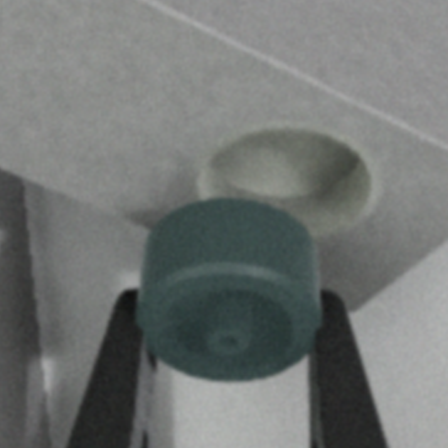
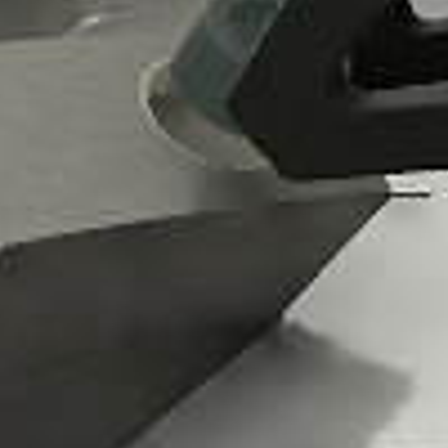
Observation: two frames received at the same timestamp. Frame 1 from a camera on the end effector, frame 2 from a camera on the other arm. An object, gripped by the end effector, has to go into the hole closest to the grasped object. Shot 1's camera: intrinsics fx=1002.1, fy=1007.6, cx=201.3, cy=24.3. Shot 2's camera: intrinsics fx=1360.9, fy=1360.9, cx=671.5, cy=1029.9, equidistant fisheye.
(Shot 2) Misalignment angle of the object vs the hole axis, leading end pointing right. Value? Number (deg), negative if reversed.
4

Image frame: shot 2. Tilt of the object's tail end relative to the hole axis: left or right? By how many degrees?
Left, 4°

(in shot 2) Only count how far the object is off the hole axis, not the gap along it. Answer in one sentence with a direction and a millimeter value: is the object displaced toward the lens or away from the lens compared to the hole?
It is displaced 6.7 mm toward the lens.

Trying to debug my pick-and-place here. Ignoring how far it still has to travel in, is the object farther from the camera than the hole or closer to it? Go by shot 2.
Closer

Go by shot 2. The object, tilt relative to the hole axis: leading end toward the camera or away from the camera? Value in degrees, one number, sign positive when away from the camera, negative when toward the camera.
-1

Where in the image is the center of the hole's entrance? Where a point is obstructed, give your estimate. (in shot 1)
[283, 187]

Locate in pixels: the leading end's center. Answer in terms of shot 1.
[229, 254]

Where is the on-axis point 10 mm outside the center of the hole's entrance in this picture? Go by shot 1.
[285, 252]

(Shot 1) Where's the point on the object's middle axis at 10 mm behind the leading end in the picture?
[228, 323]

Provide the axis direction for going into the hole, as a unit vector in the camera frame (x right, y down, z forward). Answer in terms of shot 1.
[0.05, -0.65, 0.75]

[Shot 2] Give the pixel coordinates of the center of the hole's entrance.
[217, 112]

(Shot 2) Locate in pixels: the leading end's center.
[241, 93]

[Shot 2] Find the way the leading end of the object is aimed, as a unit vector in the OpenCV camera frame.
[-0.64, 0.26, 0.72]

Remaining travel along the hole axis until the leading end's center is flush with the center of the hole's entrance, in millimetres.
9.4 mm

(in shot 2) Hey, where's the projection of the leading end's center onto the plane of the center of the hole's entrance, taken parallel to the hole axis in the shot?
[205, 139]

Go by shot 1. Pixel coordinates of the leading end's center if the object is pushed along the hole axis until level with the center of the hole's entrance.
[231, 193]
